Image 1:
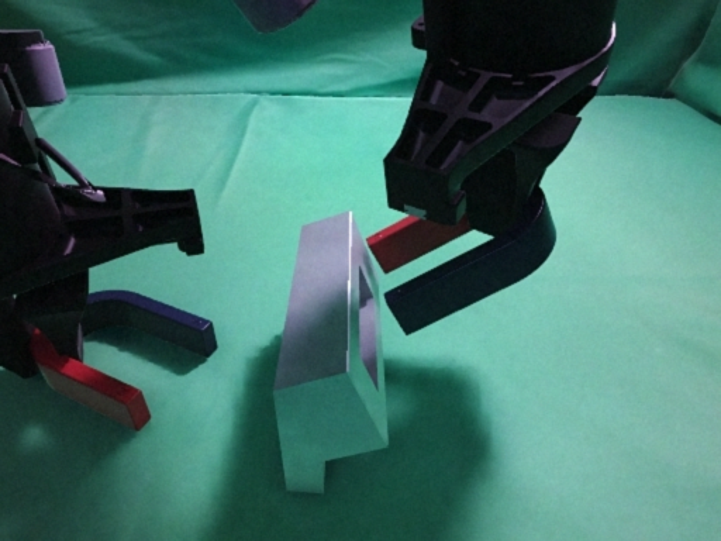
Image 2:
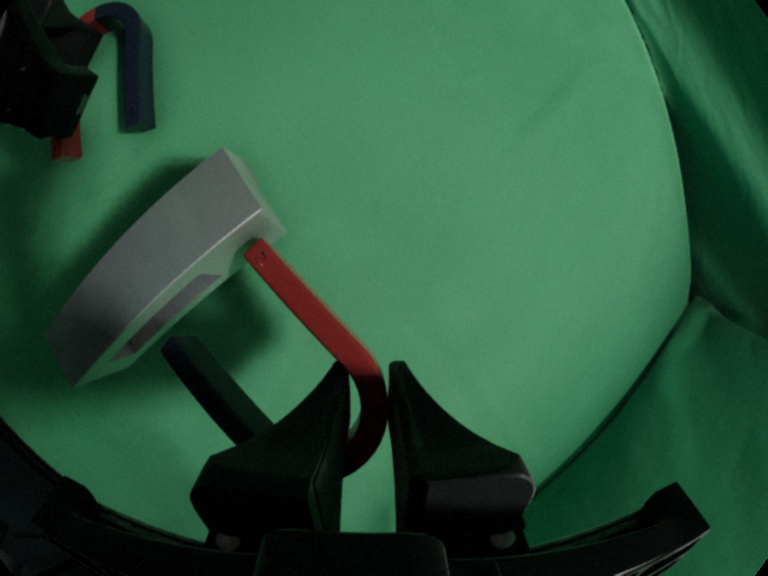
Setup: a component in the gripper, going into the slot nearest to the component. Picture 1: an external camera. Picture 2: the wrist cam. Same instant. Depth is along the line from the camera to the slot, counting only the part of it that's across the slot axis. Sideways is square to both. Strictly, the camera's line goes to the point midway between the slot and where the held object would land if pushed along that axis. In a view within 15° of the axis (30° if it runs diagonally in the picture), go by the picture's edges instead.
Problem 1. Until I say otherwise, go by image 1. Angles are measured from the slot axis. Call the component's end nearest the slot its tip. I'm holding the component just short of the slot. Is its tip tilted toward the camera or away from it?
Toward the camera.
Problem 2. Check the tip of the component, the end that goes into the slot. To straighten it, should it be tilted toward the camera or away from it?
Away from it
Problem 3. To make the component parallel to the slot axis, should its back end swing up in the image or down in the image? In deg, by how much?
11° down
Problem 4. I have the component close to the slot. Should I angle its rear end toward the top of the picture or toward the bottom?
Bottom
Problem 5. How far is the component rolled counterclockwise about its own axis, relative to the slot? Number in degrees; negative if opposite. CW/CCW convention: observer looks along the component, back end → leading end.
0
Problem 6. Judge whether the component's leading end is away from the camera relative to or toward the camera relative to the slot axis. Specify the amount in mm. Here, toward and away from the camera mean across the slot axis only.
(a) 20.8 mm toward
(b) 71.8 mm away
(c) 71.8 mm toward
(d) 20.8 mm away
d
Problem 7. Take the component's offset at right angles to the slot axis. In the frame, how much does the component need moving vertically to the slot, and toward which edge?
14.8 mm, toward the bottom edge
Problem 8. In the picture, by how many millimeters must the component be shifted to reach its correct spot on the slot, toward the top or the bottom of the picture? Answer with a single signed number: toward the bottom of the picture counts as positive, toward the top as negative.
+14.8 mm
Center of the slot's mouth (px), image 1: x=367, y=322
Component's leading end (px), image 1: x=383, y=283
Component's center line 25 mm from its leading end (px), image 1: x=431, y=259
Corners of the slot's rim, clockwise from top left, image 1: x=359, y=263, x=373, y=297, x=378, y=393, x=359, y=356
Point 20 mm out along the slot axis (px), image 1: x=413, y=310
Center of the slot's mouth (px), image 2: x=161, y=319
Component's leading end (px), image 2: x=216, y=297
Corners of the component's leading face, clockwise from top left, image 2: x=259, y=236, x=276, y=249, x=185, y=346, x=157, y=350
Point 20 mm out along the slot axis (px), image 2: x=188, y=361
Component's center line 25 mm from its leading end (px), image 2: x=257, y=347
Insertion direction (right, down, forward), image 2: [-0.59, -0.81, -0.07]
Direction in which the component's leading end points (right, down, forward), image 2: [-0.70, -0.71, 0.05]
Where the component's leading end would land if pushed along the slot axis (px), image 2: x=205, y=281
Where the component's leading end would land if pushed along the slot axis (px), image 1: x=367, y=288
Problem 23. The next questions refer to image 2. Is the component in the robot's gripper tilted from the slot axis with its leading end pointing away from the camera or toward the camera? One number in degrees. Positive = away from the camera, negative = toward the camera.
10
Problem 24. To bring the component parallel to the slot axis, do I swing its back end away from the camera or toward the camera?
Away
